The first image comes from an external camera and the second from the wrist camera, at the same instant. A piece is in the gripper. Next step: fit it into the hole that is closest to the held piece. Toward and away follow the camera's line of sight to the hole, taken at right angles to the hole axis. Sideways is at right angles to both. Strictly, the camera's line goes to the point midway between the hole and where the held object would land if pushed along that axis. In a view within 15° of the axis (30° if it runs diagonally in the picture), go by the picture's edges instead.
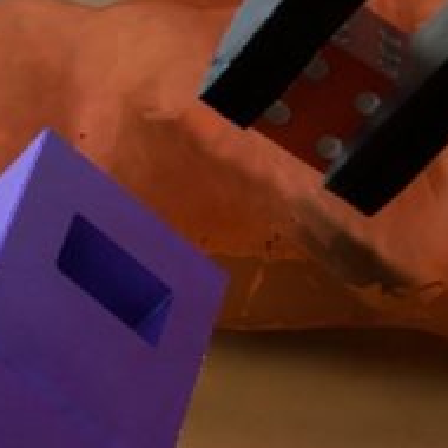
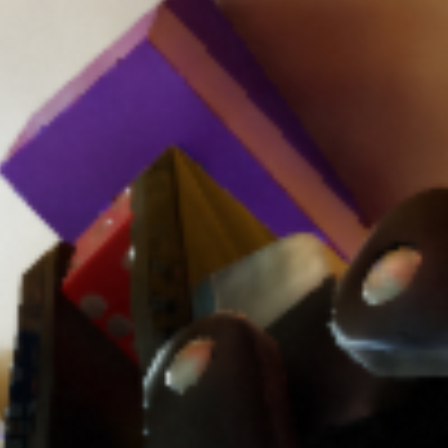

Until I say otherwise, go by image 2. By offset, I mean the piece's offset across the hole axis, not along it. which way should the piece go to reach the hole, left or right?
right

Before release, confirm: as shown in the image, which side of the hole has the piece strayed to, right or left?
Left

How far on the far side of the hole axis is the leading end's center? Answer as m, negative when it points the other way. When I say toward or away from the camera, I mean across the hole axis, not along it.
-0.005

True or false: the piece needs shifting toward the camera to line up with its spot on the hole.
False

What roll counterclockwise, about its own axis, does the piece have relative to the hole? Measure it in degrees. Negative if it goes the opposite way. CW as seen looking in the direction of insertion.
6.9

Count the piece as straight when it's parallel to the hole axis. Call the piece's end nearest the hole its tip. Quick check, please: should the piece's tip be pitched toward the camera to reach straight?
No

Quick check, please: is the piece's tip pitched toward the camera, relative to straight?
Yes
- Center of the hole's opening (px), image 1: (115, 279)
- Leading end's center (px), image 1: (289, 122)
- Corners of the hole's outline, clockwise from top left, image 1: (75, 210), (175, 291), (156, 349), (54, 266)
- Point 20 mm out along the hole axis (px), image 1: (223, 166)
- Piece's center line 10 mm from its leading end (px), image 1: (340, 62)
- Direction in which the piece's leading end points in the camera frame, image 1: [-0.55, 0.68, 0.48]
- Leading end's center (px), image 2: (153, 248)
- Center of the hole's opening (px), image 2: (175, 216)
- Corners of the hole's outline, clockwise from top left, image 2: (97, 211), (179, 141), (253, 221), (171, 288)
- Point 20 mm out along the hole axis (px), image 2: (167, 269)
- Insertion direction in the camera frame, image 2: [0.04, -0.26, 0.97]
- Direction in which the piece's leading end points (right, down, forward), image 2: [0.06, -0.32, 0.94]
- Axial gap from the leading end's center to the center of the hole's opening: 0.027 m
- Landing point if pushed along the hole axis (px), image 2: (167, 177)
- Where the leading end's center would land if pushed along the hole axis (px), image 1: (141, 276)

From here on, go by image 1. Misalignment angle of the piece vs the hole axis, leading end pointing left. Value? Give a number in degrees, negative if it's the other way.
-3.2
